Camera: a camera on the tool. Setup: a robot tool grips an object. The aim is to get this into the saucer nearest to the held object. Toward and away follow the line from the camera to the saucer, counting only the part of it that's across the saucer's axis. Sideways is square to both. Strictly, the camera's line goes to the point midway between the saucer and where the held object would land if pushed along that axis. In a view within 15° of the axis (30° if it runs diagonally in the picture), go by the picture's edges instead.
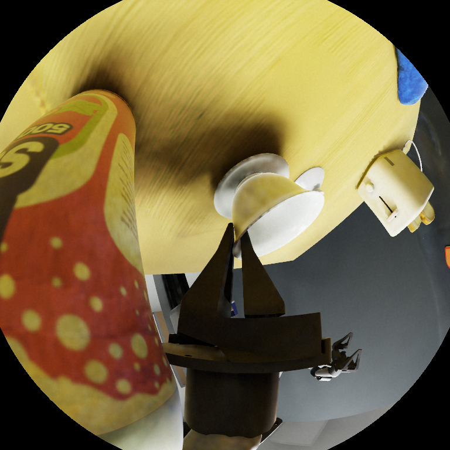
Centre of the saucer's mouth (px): [255, 190]
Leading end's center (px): [252, 187]
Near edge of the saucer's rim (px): [237, 167]
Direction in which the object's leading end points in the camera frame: [-0.38, -0.78, 0.50]
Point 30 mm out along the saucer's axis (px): [269, 211]
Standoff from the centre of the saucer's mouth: 8.0 mm
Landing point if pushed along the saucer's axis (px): [248, 182]
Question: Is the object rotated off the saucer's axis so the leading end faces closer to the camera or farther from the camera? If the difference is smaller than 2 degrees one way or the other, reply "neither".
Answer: neither
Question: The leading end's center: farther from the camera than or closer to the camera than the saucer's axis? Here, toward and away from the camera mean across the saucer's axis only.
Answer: Closer
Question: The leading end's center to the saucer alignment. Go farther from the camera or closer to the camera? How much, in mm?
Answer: Farther, 17.5 mm
